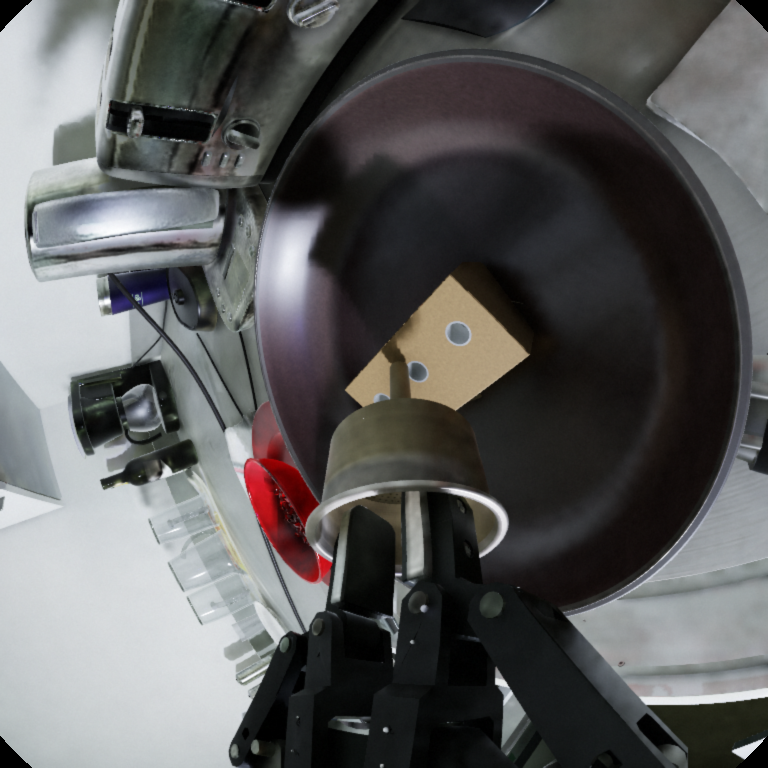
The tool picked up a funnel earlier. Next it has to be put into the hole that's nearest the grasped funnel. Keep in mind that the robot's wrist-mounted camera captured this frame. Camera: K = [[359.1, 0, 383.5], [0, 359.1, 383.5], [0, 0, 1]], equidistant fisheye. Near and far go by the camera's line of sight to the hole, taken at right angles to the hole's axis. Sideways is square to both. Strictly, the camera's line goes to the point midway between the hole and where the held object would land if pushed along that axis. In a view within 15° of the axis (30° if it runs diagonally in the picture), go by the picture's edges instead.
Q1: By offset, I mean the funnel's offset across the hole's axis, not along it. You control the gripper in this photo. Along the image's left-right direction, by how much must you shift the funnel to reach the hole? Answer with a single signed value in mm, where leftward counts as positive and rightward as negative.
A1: -8 mm
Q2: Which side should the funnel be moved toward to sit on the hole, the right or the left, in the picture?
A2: right
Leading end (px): [399, 369]
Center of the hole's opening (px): [417, 371]
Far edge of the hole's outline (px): [411, 378]
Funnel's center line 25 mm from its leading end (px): [400, 401]
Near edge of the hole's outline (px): [422, 365]
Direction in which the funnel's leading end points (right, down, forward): [0.00, -0.63, 0.78]
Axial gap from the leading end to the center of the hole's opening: 5 mm
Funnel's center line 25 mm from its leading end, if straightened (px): [377, 394]
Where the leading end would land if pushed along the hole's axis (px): [402, 364]
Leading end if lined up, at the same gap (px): [413, 376]
